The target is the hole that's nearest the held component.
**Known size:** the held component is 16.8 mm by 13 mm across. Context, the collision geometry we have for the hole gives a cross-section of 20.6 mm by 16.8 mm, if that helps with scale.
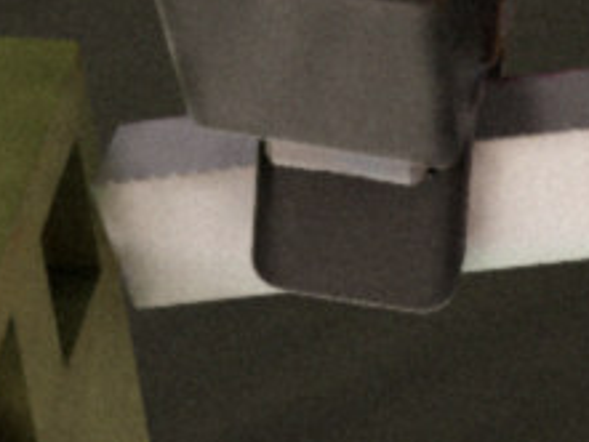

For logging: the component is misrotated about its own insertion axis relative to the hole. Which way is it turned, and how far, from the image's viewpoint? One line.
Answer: clockwise 8 degrees
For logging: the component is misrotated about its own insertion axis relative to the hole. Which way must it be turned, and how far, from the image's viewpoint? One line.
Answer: counterclockwise 8 degrees
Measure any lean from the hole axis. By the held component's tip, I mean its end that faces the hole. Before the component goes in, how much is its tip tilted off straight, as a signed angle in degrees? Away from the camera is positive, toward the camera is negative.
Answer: +9°
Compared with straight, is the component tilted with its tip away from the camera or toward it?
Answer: It's tilted with its tip away from the camera.
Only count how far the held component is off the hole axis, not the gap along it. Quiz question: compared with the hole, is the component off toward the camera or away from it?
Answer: Away from it
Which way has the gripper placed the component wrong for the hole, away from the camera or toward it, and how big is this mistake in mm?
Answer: Away from the camera, 2.2 mm.
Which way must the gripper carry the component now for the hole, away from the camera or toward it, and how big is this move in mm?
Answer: Toward the camera, 2.2 mm.
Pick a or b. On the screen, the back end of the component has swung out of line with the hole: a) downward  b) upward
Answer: b
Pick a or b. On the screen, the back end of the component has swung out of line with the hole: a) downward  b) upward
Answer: b
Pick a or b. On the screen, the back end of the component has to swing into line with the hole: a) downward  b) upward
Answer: a
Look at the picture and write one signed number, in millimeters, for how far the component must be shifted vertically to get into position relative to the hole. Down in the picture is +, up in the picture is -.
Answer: +4.4 mm
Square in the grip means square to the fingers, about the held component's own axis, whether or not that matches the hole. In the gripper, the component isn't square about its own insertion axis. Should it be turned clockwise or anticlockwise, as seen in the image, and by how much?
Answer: anticlockwise, 8°
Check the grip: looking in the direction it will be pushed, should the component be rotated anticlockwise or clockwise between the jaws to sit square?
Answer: It should be rotated anticlockwise between the jaws.
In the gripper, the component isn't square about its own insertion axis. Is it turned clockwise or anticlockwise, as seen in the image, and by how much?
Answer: clockwise, 8°
